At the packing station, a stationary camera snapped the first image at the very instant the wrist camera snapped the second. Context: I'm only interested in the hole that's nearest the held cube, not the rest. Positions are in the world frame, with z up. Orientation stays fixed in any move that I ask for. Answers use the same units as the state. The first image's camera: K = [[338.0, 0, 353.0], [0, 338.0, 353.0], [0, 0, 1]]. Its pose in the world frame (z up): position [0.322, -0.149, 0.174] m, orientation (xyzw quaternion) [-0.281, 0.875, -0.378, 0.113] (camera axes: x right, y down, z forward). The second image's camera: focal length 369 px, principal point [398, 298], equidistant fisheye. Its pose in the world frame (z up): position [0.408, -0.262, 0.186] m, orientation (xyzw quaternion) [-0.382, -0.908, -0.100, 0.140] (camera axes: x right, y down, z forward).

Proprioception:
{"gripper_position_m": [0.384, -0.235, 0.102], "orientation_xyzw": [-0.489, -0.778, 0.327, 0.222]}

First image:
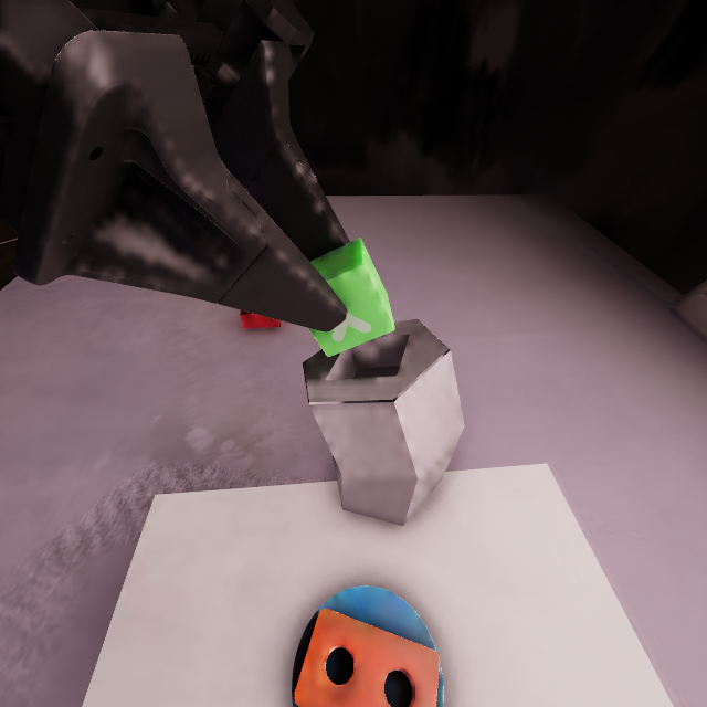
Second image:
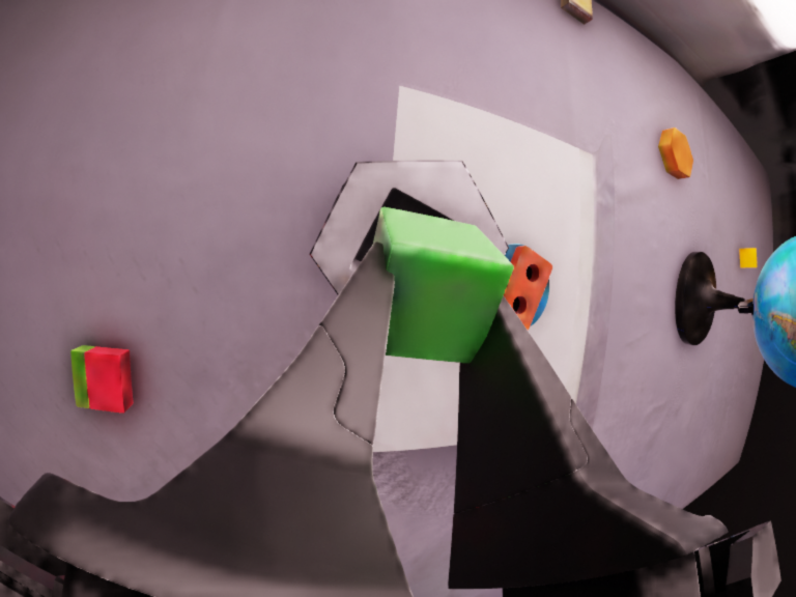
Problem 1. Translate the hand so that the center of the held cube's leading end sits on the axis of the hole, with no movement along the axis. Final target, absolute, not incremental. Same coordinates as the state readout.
[0.385, -0.235, 0.102]
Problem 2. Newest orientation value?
[-0.489, -0.778, 0.327, 0.222]
